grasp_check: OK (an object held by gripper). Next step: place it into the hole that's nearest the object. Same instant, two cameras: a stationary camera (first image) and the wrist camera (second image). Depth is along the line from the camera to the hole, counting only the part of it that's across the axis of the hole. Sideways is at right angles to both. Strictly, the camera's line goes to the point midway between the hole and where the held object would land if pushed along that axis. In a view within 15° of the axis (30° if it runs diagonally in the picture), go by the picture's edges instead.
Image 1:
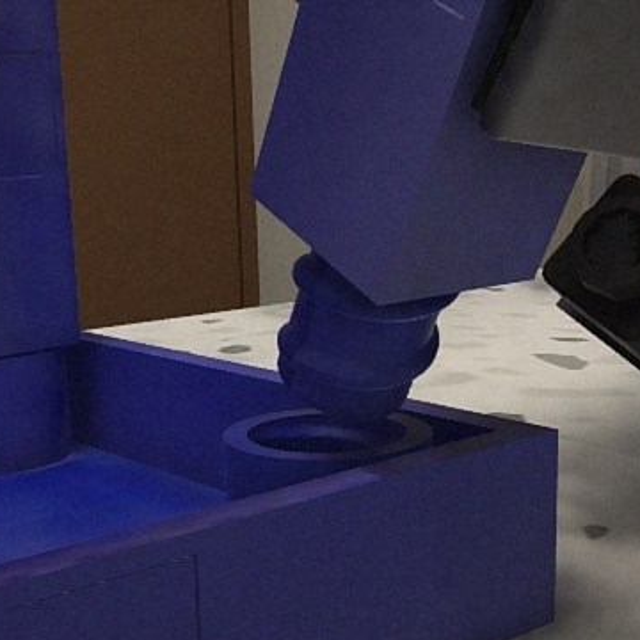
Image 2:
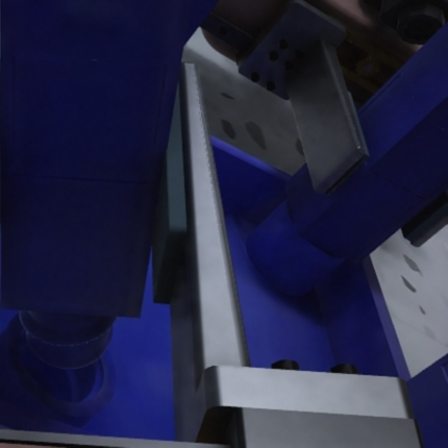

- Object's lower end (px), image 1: (340, 381)
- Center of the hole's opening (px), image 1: (326, 431)
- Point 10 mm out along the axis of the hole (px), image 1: (325, 369)
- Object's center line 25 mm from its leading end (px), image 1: (390, 239)
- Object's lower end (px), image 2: (67, 337)
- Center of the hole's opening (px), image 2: (62, 358)
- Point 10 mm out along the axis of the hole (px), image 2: (81, 337)
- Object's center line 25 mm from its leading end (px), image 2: (73, 266)
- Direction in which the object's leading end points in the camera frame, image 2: [-0.03, 0.74, 0.67]
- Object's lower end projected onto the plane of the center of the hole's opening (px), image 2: (51, 355)
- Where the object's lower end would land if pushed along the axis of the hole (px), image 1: (341, 434)

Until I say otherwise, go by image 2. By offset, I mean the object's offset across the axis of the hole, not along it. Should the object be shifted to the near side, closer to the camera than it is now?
No
